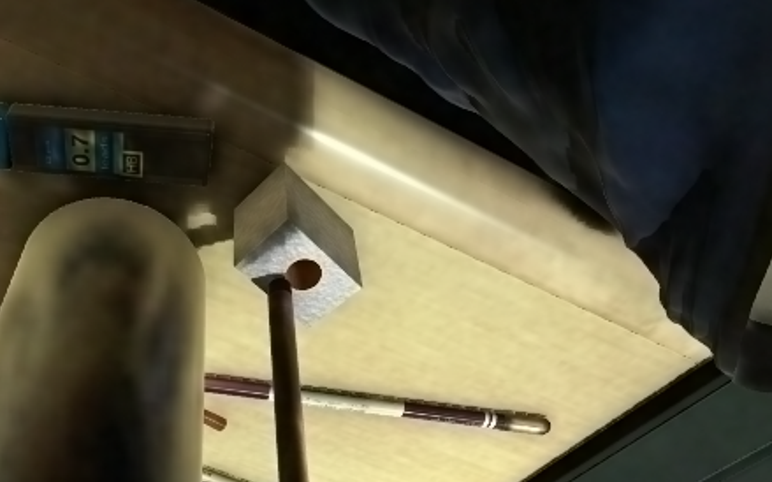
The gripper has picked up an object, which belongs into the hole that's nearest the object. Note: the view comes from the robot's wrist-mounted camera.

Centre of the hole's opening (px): [303, 275]
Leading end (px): [279, 285]
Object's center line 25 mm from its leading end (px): [283, 339]
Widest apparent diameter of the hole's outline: 37 px
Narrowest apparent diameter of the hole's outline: 31 px
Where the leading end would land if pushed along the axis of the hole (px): [278, 282]
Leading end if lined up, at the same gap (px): [303, 278]
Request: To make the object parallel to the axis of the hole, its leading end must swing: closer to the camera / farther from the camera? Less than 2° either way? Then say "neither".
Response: Farther
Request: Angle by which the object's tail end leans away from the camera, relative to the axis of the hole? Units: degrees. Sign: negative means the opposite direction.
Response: 4
